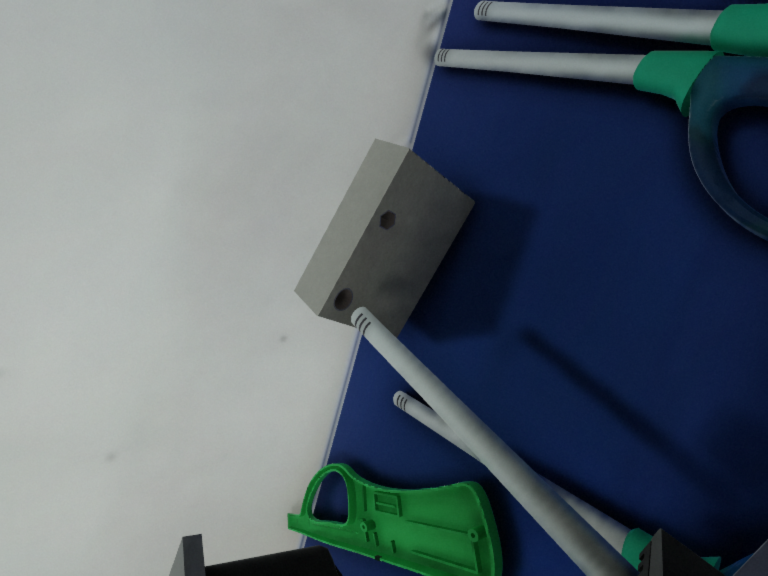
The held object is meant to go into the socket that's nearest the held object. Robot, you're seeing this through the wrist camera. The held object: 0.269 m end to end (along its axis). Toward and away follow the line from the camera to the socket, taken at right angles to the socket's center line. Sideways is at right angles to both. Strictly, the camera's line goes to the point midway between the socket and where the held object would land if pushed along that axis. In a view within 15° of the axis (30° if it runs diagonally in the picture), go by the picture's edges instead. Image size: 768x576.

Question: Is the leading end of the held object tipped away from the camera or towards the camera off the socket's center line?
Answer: towards
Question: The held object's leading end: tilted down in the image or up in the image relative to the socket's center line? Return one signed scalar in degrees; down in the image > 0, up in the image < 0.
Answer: -1
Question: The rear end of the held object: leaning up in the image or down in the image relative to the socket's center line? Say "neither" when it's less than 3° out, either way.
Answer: neither
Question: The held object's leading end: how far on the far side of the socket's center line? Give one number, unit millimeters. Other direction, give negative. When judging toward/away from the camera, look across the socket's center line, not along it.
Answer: -5.5
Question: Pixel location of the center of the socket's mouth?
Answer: (343, 299)
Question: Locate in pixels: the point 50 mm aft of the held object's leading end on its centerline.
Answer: (452, 404)
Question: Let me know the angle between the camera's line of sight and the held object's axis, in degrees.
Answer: 50°
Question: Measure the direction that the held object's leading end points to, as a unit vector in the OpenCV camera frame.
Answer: [-0.59, -0.48, 0.64]
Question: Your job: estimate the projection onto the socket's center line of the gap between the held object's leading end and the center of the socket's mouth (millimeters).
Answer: 17.9 mm
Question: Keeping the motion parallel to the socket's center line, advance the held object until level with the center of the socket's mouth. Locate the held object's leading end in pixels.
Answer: (335, 293)
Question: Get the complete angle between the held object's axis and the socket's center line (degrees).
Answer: 7°
